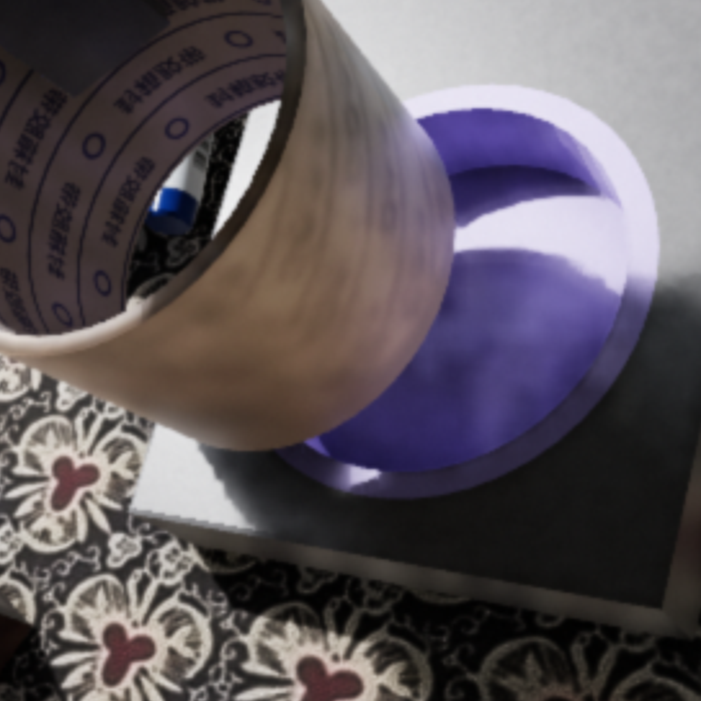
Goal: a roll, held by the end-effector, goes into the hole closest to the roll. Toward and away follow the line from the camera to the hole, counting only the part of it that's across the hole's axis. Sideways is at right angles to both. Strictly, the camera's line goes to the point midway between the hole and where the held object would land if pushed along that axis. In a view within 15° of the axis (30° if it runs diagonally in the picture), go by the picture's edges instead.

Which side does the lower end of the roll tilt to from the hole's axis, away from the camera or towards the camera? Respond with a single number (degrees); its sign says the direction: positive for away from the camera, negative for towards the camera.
+4
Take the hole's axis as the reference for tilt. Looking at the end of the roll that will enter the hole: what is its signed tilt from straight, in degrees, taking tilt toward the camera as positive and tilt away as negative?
-4°
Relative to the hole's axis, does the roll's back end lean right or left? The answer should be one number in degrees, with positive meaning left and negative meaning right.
+3
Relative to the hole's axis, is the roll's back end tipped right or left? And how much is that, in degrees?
Left, 3°
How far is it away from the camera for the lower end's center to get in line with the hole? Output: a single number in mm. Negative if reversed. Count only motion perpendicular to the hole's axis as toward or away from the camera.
-19.6
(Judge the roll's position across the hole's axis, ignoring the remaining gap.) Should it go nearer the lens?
Yes
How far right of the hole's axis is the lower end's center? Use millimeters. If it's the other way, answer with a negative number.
-18.7
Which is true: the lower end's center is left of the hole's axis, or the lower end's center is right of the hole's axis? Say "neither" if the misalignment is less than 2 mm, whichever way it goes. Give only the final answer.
Left
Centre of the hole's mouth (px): (424, 284)
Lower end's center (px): (271, 262)
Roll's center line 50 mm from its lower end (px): (127, 154)
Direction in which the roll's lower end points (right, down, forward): [0.51, 0.21, 0.83]
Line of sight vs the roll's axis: 37°
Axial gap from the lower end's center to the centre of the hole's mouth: 15.3 mm
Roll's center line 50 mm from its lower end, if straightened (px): (129, 130)
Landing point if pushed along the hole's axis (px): (306, 295)
